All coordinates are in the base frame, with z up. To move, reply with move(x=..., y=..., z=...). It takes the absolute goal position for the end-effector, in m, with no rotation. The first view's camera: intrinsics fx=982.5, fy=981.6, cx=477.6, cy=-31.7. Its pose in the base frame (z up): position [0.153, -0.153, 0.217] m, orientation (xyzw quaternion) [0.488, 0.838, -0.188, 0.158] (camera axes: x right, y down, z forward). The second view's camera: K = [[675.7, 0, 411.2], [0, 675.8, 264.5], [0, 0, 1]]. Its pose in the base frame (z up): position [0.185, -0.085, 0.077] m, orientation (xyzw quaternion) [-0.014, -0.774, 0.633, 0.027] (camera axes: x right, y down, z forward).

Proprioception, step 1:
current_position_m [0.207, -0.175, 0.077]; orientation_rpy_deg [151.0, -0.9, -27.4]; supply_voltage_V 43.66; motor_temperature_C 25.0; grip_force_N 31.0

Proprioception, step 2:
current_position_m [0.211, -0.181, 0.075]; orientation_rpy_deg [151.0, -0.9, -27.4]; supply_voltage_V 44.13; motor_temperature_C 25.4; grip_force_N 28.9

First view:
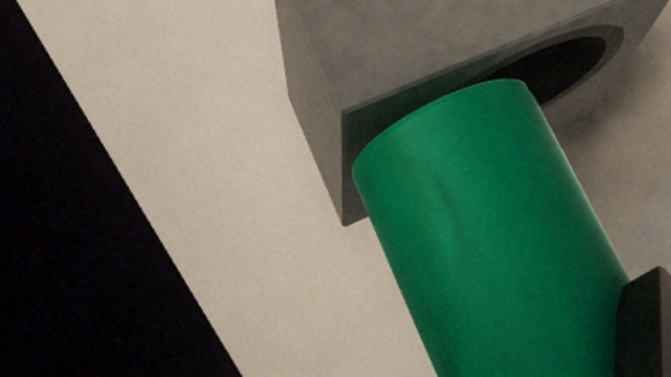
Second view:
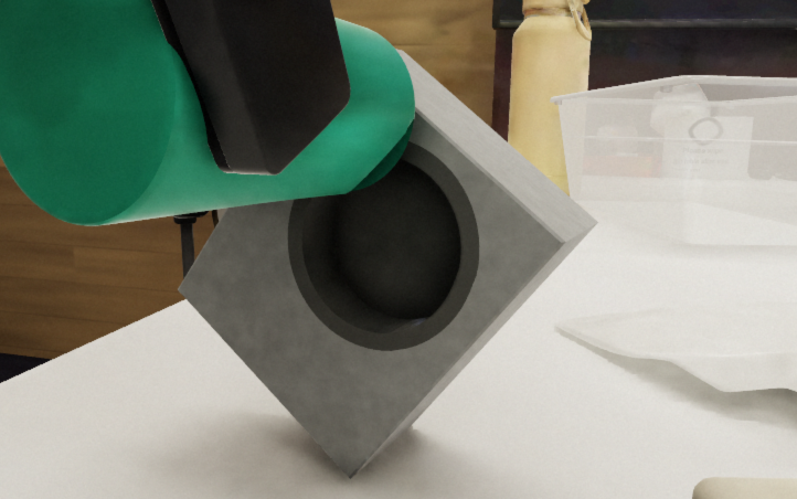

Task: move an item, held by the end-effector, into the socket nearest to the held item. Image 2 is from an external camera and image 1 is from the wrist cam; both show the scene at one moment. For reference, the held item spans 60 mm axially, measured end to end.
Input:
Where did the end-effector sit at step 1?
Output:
[0.207, -0.175, 0.077]

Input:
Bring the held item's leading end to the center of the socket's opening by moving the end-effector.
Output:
move(x=0.204, y=-0.184, z=0.048)

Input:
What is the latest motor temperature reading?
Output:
25.4 C
